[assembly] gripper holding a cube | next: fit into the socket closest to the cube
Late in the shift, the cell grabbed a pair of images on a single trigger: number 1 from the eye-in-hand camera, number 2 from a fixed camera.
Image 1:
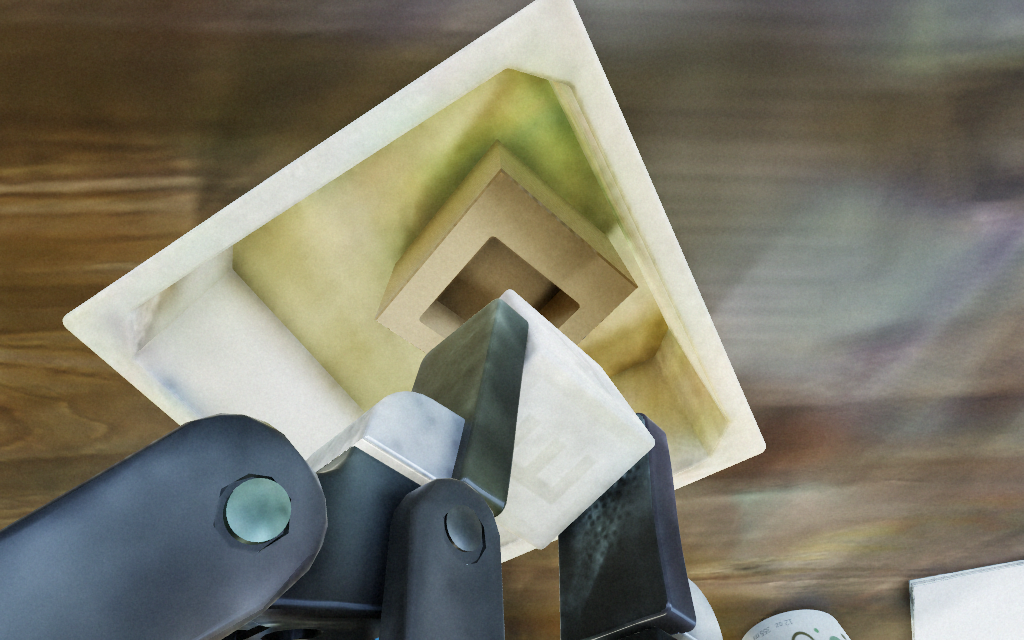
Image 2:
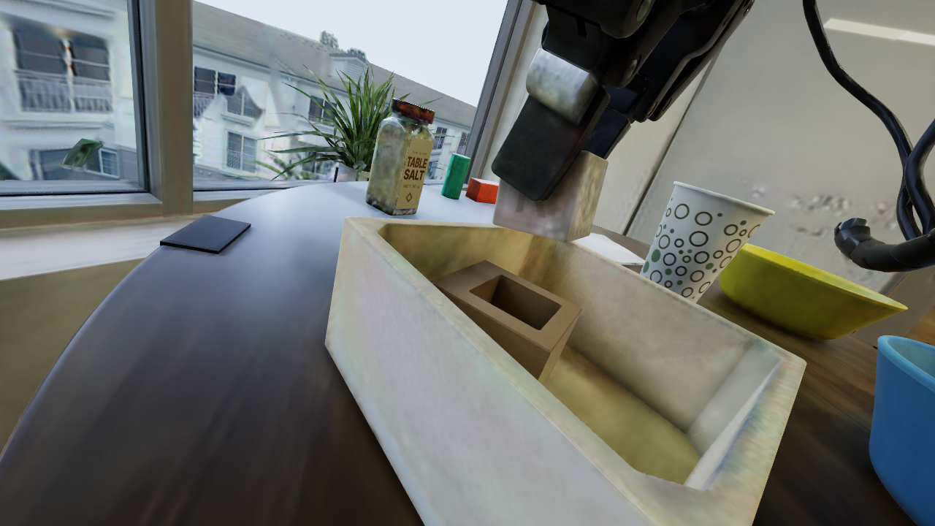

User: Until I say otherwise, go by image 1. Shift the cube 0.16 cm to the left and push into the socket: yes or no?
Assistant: No. Swing the cube's rear end 8° to the left and 6° further from the camera, pivoting on its leading end. Turn it 4° anticlockwise, as seen from its rear end. Then make that move, and guide it straight in.
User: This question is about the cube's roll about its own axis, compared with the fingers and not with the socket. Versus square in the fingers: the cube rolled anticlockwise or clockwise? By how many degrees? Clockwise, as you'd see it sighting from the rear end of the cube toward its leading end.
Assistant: 0°
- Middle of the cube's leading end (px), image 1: (510, 376)
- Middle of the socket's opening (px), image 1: (499, 312)
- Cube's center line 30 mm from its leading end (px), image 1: (542, 460)
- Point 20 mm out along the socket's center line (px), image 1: (502, 352)
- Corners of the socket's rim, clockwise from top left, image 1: (492, 234), (581, 305), (505, 380), (417, 319)
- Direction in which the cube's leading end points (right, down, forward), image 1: [-0.18, -0.37, 0.91]
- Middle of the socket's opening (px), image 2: (517, 298)
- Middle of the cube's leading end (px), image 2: (542, 230)
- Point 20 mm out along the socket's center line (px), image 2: (534, 256)
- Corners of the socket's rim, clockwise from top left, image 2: (467, 291), (501, 274), (562, 305), (539, 331)
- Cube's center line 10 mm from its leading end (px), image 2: (547, 205)
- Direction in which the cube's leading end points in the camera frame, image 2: [-0.15, 0.95, 0.27]
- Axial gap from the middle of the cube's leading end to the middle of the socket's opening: 3.05 cm
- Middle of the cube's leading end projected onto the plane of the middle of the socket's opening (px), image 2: (515, 296)
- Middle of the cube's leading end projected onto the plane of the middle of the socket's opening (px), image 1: (505, 311)
